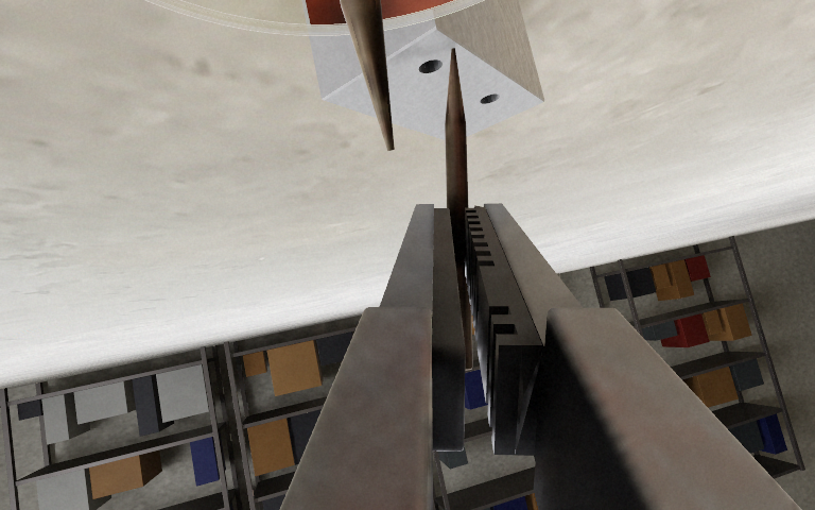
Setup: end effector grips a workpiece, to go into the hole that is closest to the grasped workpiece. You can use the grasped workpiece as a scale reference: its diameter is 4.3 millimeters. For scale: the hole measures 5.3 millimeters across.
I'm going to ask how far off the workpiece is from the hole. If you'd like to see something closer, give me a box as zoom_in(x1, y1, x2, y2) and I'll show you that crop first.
zoom_in(350, 0, 580, 230)
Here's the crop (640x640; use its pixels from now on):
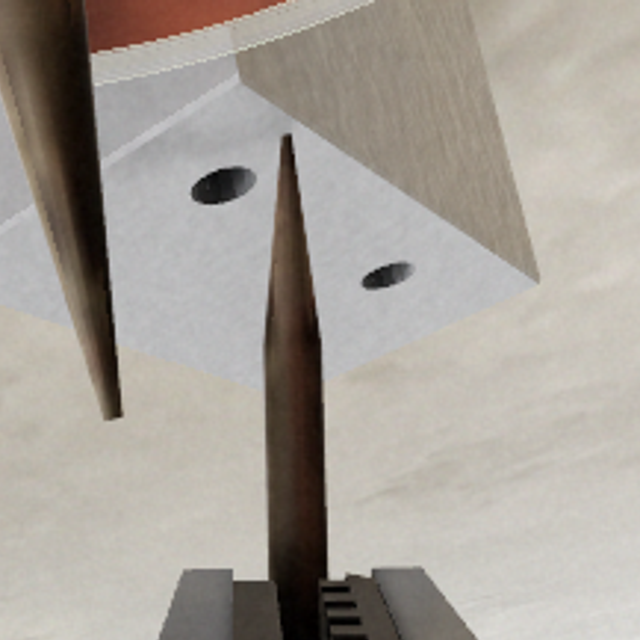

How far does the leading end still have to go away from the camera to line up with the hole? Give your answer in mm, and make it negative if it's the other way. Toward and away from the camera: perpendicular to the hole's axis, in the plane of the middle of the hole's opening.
5

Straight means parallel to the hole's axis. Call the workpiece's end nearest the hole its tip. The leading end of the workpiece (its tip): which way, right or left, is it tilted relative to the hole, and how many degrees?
Right, 11°

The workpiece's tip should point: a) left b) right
a

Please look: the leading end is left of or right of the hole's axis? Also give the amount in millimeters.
5 mm right

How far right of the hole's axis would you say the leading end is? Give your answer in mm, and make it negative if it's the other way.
5
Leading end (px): (286, 136)
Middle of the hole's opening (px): (223, 186)
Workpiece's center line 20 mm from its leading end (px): (293, 400)
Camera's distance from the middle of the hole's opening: 11.2 cm
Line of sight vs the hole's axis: 62°
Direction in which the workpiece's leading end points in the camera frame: [-0.02, -1.00, 0.08]
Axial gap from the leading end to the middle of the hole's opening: 0 mm
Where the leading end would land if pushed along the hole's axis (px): (285, 131)
